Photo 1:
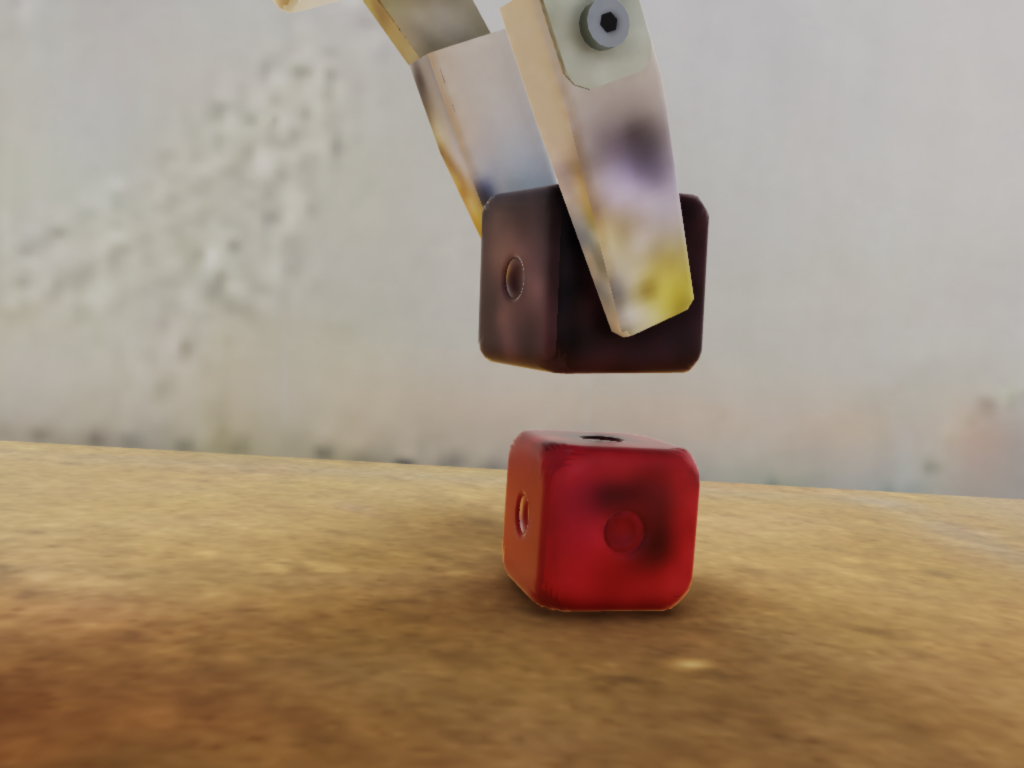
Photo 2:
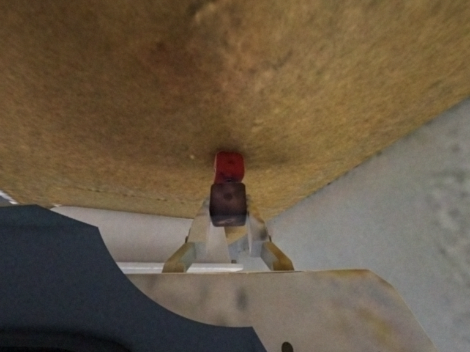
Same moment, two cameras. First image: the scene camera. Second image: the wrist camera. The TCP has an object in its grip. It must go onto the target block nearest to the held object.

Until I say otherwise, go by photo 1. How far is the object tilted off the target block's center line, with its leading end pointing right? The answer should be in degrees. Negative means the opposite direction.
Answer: +2
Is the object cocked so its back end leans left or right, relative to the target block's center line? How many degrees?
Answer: Left, 2°
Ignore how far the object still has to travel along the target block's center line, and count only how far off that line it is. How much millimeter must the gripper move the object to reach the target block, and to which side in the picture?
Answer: 4.5 mm to the right
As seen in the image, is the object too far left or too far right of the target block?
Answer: Too far left
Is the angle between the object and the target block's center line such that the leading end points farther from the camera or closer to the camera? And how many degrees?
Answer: Farther, 2°
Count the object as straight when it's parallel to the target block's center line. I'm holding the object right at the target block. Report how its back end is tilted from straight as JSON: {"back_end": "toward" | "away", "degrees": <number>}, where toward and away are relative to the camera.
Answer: {"back_end": "toward", "degrees": 2}
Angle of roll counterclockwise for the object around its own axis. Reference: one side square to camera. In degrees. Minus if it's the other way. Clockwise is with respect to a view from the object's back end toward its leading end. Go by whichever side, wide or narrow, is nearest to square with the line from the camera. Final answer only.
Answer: +31
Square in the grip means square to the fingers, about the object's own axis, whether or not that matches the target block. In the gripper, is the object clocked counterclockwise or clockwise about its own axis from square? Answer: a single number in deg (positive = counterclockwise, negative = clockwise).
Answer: +3
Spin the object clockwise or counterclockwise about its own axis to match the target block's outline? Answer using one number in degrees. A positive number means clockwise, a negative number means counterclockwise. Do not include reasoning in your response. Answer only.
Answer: +12
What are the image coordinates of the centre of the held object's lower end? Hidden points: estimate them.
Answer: x=585, y=367
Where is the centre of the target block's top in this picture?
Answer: x=602, y=438
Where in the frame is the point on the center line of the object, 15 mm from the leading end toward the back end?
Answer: x=588, y=295
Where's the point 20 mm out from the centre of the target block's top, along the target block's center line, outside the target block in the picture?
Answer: x=608, y=344
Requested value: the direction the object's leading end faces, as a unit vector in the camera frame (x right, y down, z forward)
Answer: [-0.03, 1.00, 0.09]
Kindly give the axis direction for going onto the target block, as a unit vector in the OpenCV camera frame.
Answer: [-0.07, 1.00, 0.06]
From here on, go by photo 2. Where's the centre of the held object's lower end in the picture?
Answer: x=228, y=190
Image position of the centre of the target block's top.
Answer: x=228, y=181
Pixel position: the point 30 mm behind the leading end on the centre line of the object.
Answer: x=228, y=215
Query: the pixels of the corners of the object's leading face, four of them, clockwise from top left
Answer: x=211, y=182, x=244, y=181, x=243, y=197, x=214, y=198
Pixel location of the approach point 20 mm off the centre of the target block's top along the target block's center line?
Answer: x=228, y=196
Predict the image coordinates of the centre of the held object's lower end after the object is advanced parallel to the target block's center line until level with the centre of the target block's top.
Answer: x=228, y=178
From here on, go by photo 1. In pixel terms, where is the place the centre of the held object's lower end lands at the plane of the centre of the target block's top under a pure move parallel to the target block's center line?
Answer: x=580, y=438
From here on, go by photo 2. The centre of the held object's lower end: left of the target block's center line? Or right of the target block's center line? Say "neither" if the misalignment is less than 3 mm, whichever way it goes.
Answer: neither
